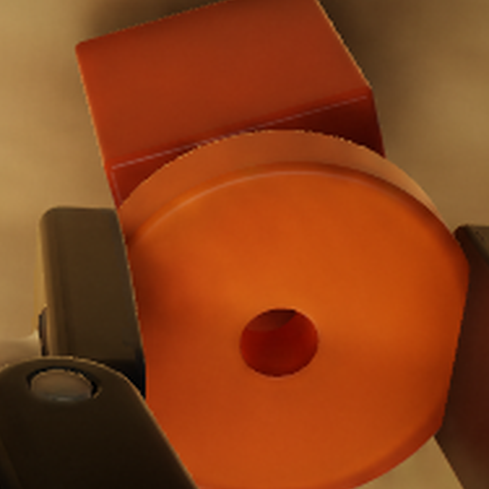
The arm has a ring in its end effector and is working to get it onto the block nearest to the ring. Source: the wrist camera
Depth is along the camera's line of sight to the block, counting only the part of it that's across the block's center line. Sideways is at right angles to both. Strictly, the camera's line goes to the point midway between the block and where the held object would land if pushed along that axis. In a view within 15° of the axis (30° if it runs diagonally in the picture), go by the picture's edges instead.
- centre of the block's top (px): (269, 260)
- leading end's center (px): (267, 299)
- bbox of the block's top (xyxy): [102, 87, 427, 414]
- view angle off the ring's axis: 27°
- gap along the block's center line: 9 mm
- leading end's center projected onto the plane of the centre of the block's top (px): (249, 253)
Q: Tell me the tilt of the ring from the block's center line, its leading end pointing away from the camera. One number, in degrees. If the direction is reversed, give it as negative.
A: 7
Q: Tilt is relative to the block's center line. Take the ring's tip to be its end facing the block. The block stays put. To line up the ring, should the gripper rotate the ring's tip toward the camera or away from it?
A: Rotate the tip 7° toward the camera.
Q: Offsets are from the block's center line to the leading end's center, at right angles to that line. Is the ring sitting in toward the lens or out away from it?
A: in
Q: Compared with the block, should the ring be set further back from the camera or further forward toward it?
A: Further back
